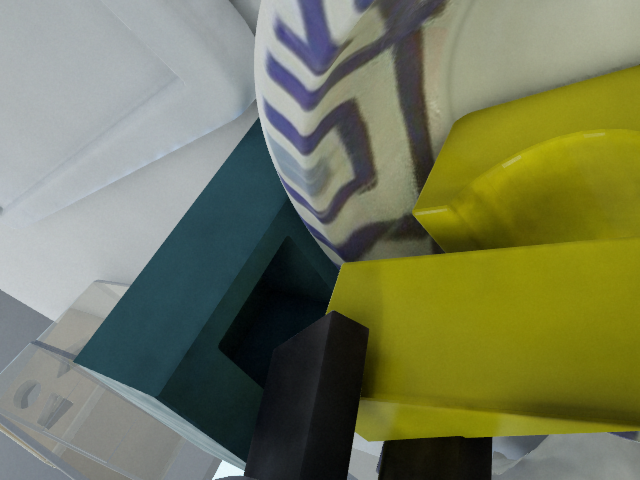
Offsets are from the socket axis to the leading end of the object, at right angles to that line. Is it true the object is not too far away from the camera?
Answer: Yes
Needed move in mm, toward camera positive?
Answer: -1.9 mm
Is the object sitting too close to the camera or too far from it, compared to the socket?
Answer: Too close
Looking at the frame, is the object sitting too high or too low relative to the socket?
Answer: Too low
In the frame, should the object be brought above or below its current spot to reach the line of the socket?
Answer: Above
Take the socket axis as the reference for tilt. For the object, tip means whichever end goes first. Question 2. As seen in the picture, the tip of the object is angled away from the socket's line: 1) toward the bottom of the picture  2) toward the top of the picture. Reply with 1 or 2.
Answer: 1
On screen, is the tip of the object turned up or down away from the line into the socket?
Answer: down
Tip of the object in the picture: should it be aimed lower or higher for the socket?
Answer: higher
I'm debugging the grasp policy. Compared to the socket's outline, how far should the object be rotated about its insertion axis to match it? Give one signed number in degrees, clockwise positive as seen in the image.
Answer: 4°
